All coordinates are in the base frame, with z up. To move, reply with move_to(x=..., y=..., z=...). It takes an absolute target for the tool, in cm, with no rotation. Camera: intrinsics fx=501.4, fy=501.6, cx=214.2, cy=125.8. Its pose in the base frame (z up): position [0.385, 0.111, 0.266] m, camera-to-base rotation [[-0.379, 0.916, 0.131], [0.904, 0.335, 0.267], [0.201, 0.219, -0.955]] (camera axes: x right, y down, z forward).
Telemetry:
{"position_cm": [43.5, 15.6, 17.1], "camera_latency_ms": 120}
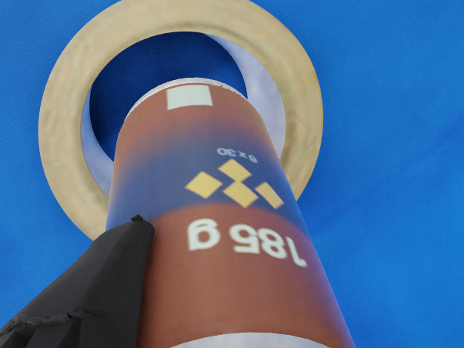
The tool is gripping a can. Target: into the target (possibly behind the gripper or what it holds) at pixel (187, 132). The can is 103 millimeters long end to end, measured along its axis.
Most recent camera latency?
120 ms
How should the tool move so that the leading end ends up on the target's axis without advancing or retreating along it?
move_to(x=43.4, y=15.6, z=17.1)
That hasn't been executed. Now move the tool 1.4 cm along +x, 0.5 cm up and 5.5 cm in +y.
move_to(x=44.9, y=21.1, z=17.6)
